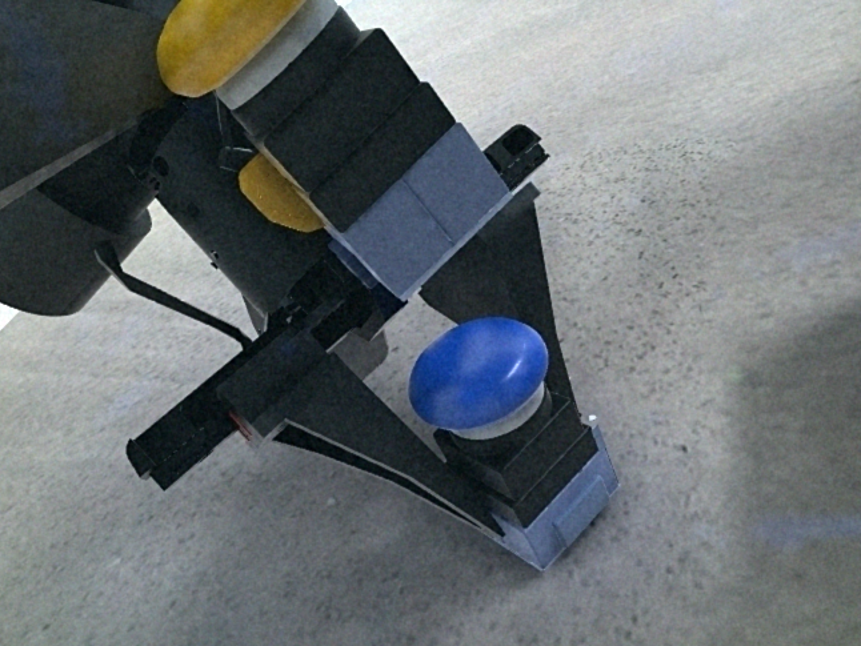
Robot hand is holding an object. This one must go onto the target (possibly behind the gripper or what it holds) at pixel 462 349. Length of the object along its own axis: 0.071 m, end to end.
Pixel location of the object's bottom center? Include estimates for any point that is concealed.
[422, 236]
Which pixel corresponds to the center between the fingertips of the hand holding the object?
[267, 6]
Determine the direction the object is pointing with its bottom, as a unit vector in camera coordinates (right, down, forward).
[0.62, 0.61, 0.49]
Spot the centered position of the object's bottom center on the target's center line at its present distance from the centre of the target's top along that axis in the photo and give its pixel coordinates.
[407, 241]
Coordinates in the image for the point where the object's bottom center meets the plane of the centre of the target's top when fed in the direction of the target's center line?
[476, 346]
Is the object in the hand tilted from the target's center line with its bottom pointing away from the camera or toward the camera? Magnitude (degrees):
toward, 2°
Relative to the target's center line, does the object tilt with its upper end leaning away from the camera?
yes
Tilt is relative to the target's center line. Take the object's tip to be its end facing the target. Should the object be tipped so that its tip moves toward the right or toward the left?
Its tip should move toward the left.
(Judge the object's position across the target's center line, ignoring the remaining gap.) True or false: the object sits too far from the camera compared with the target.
False
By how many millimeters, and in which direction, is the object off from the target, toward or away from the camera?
2 mm toward the camera
